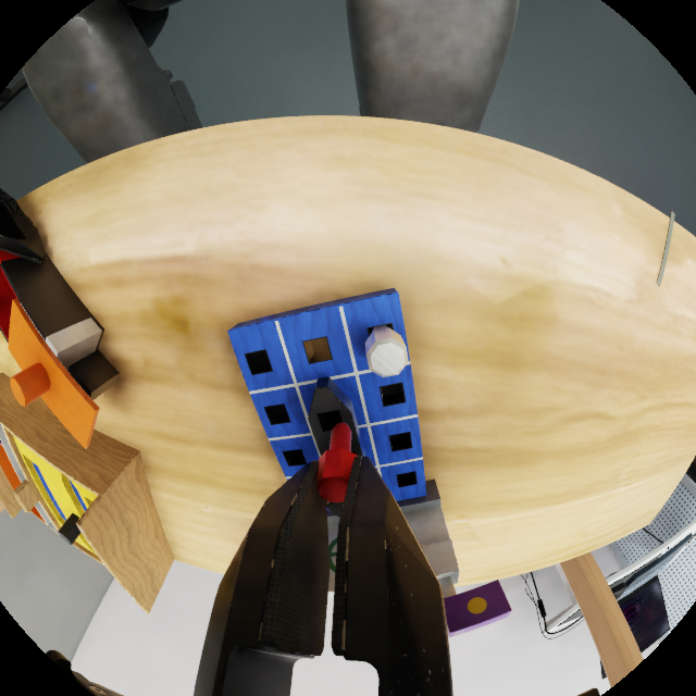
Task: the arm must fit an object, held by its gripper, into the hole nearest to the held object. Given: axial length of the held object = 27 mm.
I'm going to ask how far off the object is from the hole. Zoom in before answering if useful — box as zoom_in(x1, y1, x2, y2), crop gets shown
zoom_in(280, 390, 420, 530)
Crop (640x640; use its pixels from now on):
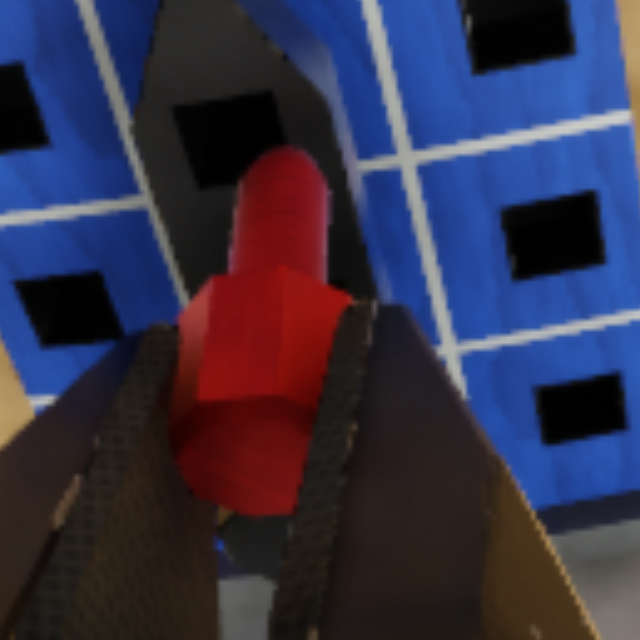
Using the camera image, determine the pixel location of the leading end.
[285, 166]
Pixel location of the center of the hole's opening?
[233, 141]
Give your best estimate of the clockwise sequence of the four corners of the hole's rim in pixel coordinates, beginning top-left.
[170, 106], [272, 89], [296, 174], [197, 190]
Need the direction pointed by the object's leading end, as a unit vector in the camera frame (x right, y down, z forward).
[0.04, -0.43, 0.90]
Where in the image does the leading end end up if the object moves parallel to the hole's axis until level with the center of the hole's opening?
[287, 143]
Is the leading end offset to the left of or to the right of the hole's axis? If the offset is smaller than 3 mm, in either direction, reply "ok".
right
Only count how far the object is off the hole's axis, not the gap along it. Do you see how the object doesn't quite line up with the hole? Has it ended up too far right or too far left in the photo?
It's ended up too far right.
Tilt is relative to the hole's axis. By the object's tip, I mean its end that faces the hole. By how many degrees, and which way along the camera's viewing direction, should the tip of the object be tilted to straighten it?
5.7° away from the camera
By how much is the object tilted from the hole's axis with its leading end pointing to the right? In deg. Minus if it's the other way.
-0.1
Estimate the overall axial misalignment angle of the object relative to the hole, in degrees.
5.7
